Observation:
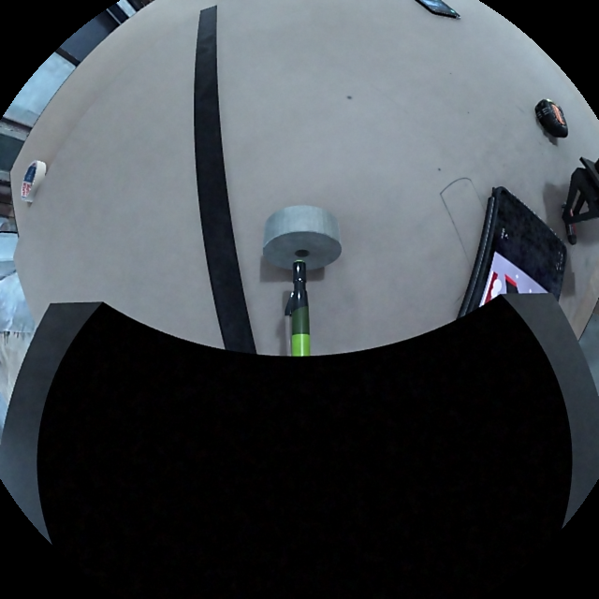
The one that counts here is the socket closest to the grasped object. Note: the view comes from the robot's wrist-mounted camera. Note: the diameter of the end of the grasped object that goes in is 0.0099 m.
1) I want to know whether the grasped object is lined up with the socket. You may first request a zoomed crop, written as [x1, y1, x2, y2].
[240, 220, 340, 320]
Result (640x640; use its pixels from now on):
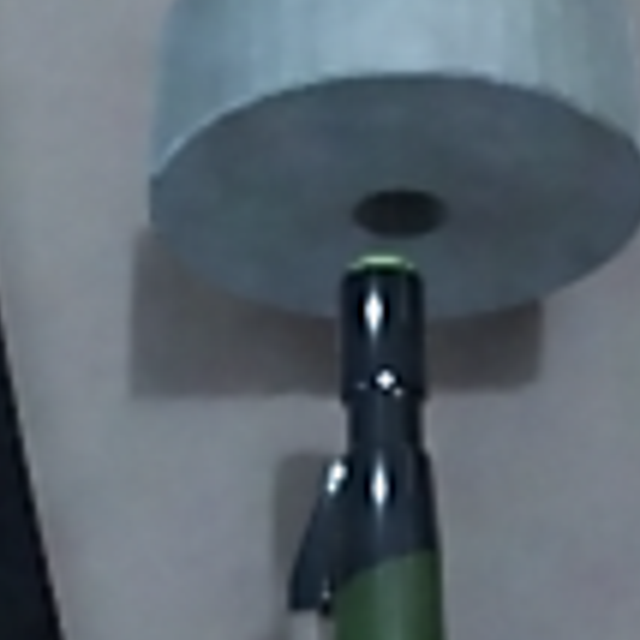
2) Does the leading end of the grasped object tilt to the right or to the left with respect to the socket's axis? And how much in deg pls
0°
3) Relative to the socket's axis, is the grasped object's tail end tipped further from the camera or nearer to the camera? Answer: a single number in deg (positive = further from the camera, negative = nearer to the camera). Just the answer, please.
0
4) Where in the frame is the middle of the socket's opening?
(400, 214)
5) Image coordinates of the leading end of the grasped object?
(381, 268)
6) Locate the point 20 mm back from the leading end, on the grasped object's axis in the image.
(385, 437)
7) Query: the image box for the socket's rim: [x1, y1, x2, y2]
[350, 189, 450, 238]
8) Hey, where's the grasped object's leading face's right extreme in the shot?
(417, 268)
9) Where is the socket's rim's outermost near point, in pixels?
(400, 189)
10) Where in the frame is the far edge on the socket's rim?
(401, 238)
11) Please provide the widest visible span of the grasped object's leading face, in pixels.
73
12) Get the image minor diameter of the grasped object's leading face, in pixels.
34
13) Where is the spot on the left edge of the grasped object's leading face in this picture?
(344, 270)
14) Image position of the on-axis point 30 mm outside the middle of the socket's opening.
(407, 465)
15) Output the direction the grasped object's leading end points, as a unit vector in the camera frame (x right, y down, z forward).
[-0.02, -0.95, 0.32]
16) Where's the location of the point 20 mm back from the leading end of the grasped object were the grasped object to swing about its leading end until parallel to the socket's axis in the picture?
(384, 437)
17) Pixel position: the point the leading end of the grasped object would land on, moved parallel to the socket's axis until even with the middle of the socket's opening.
(379, 214)
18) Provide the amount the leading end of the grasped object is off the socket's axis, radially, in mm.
2.3
